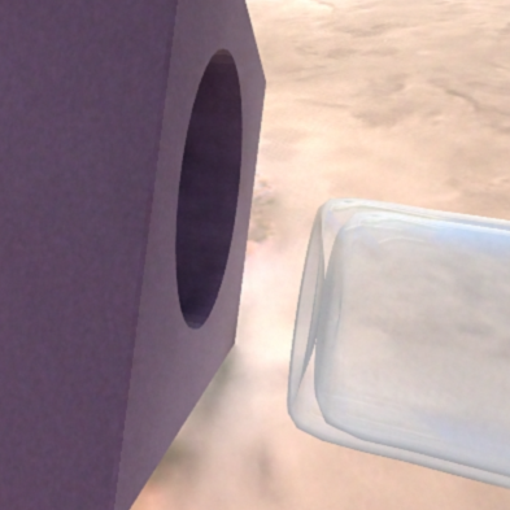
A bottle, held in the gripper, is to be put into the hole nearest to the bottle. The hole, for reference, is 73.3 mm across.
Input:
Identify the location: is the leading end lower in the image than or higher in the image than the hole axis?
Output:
Lower

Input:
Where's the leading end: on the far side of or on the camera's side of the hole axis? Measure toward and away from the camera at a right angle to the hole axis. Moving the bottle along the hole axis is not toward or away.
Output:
Far side

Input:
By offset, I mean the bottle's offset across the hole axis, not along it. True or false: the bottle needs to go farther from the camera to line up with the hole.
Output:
False

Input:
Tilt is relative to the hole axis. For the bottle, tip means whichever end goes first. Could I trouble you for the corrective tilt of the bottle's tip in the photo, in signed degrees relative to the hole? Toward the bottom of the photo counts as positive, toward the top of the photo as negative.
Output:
+2°

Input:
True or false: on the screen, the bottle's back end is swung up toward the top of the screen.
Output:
False

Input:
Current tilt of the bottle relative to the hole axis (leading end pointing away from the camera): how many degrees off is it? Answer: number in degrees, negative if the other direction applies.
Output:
-3

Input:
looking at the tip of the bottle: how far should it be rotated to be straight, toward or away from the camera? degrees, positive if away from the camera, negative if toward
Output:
+3°
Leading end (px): [302, 305]
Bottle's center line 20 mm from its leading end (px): [371, 319]
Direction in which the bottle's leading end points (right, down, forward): [-0.96, -0.16, 0.24]

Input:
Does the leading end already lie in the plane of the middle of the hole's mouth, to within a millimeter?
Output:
No
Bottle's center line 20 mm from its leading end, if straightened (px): [372, 317]
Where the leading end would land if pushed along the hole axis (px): [221, 291]
